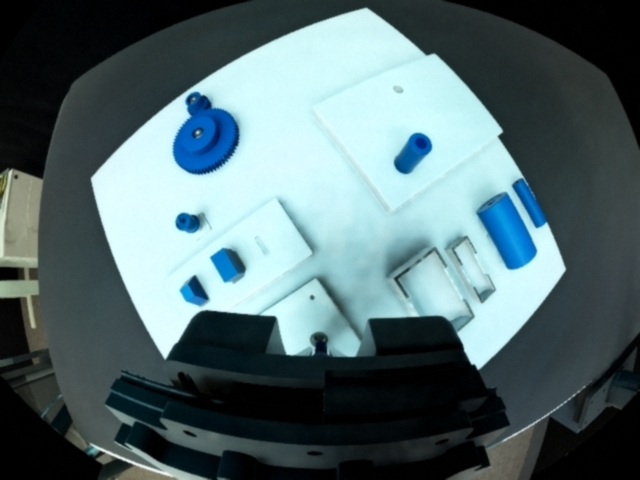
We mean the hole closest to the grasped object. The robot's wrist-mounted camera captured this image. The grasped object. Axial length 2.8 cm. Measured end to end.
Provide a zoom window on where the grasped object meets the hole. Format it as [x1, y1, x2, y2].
[260, 280, 360, 380]
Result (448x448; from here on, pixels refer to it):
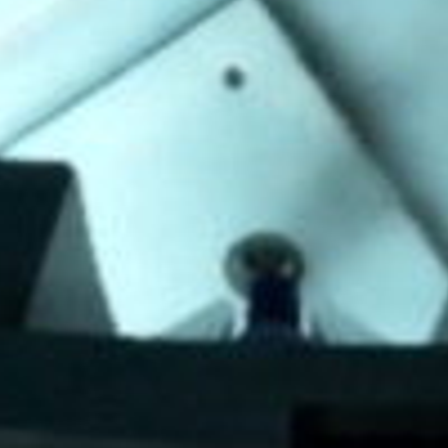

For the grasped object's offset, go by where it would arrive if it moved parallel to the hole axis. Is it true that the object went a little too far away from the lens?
Yes

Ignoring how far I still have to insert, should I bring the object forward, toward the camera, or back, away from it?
I should bring it forward.

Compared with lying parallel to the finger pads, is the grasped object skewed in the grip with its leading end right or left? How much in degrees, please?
0.6° right

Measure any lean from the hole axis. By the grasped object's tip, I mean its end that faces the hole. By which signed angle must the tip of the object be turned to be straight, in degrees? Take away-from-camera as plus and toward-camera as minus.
+8.6°
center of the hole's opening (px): [263, 268]
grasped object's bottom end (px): [273, 293]
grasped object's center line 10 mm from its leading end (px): [272, 323]
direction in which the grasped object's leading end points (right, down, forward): [0.02, -0.06, 1.00]
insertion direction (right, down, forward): [0.01, 0.09, 1.00]
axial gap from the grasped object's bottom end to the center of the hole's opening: 1.8 mm
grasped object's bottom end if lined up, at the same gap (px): [263, 272]
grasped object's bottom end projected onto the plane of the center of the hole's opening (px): [273, 290]
